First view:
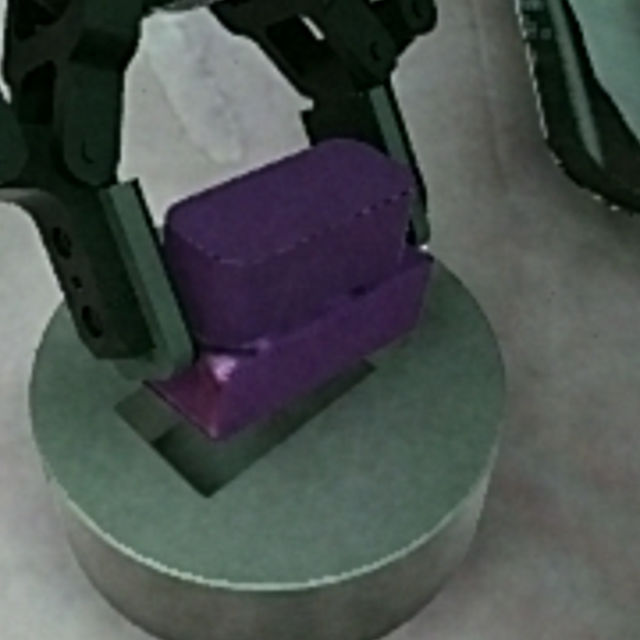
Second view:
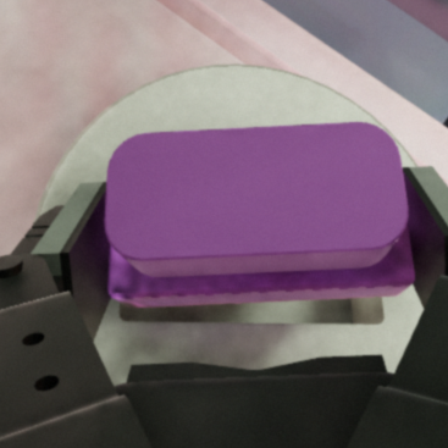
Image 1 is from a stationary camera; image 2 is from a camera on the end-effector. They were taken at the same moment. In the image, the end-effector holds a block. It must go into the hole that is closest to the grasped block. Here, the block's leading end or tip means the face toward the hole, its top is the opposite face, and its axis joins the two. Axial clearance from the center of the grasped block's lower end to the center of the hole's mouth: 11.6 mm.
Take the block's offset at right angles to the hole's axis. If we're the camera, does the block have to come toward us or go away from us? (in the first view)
away from us
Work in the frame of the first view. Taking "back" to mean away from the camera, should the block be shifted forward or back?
back
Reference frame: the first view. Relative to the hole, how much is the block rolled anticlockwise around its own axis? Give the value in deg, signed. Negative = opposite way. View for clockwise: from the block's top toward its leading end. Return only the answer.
1.3
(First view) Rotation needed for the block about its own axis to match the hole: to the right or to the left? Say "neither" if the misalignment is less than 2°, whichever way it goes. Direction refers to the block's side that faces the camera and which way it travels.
neither
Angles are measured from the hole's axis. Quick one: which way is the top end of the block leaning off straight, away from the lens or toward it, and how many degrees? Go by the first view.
Away from the lens, 12.0°
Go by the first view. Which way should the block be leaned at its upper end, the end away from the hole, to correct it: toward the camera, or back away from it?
Toward the camera
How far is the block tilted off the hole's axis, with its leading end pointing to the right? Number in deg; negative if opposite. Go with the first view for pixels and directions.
-7.3
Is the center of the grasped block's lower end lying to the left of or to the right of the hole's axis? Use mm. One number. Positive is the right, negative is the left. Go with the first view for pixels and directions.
2.1
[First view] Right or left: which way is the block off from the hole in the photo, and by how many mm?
Right, 2.1 mm
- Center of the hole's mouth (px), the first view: (267, 371)
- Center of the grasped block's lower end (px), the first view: (275, 342)
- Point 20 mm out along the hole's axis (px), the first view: (265, 315)
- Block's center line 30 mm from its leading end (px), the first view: (292, 228)
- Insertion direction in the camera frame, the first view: [0.07, 0.57, 0.82]
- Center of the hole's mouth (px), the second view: (254, 253)
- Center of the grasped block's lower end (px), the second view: (259, 231)
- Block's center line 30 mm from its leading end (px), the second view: (255, 199)
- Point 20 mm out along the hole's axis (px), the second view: (271, 230)
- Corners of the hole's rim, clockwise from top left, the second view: (128, 184), (369, 194), (385, 324), (118, 321)
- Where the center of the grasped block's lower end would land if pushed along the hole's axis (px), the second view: (250, 244)
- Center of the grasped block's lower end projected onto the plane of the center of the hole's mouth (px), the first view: (276, 374)
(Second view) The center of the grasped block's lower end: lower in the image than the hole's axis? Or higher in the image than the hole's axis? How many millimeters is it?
Higher, 1.9 mm
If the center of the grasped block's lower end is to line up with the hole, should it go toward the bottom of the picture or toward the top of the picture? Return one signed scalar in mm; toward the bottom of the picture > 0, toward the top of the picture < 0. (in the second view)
1.9
